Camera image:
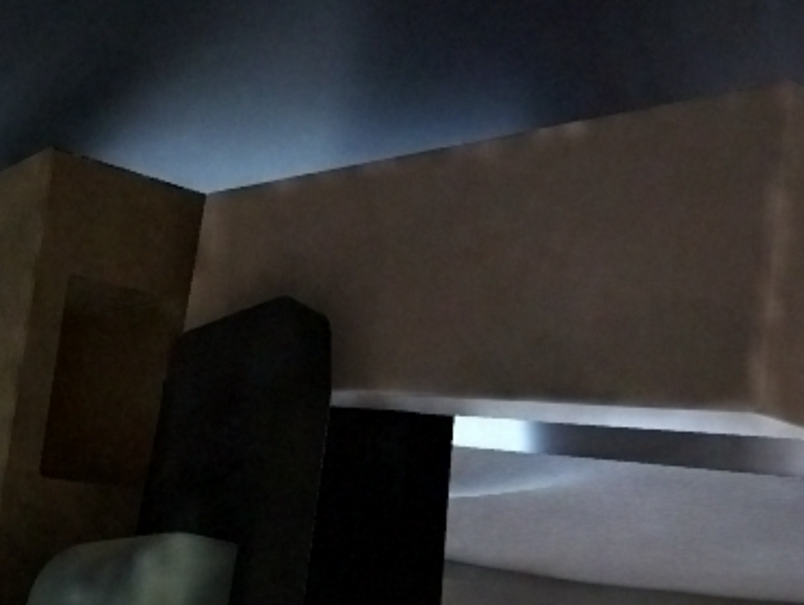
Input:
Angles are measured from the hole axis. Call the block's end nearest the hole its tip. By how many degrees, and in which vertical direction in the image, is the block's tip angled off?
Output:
3.7° up
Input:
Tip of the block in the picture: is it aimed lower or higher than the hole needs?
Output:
higher
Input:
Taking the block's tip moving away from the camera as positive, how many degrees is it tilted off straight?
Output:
-1.5°
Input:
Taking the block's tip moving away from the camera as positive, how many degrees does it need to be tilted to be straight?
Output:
1.5°
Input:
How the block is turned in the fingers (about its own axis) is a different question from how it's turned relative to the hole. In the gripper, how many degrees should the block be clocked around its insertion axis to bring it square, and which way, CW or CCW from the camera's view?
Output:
10.0° CW
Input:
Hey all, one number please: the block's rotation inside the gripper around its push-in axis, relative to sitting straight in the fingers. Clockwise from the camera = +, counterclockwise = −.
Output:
-10.0°
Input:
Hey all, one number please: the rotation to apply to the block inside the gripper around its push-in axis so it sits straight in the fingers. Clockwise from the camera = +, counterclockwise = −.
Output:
10.0°
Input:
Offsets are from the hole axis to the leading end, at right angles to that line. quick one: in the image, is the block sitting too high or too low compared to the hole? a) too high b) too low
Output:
a
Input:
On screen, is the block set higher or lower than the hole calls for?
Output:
higher
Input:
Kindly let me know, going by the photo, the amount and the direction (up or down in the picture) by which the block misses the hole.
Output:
Up, 8.6 mm
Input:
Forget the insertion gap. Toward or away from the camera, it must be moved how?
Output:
Toward the camera
